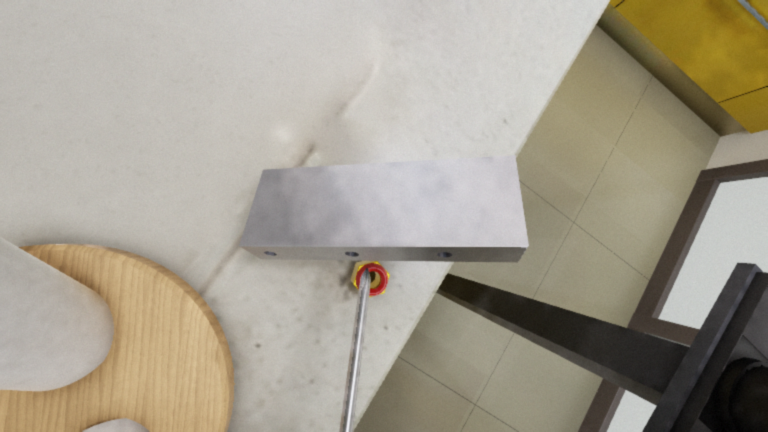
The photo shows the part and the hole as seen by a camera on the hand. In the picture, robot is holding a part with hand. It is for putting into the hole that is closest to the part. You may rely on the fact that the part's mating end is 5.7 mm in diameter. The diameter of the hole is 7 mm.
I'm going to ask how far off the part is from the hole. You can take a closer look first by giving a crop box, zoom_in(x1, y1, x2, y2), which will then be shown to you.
zoom_in(320, 230, 420, 330)
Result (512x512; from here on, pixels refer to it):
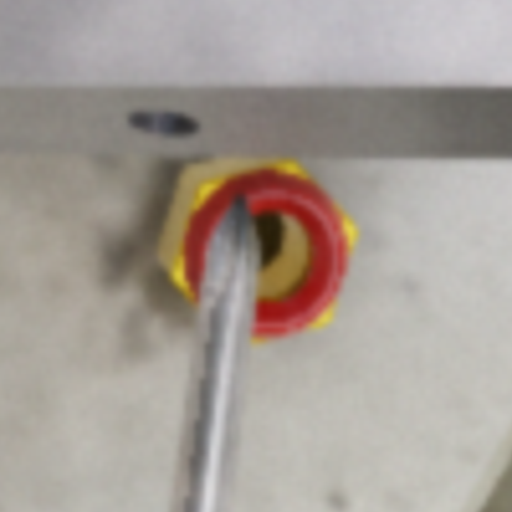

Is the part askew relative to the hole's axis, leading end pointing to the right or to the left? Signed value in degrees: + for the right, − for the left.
1

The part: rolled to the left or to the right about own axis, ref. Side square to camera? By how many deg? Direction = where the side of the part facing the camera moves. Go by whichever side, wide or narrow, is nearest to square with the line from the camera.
Hard to tell from this view: probably between 40 degrees left and 3 degrees right. I'd look again from closer, or from another side.

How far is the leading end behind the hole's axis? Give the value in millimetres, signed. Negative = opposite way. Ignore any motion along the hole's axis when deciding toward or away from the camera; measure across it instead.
11.9

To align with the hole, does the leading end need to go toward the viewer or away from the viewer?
toward

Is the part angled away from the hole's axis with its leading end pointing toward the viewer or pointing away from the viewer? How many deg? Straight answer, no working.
toward, 1 degree

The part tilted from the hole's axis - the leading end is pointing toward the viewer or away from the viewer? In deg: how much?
toward, 1 degree

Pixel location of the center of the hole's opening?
(163, 123)

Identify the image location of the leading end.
(241, 196)

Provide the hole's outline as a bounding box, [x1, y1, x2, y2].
[127, 110, 200, 136]

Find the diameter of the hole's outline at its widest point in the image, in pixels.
73 px

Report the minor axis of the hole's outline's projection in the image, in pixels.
24 px

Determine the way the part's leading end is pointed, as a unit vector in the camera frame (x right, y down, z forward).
[0.10, -0.90, 0.43]

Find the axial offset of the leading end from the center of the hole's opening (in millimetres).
2.7 mm

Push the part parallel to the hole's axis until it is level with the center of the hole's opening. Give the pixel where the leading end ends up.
(243, 170)
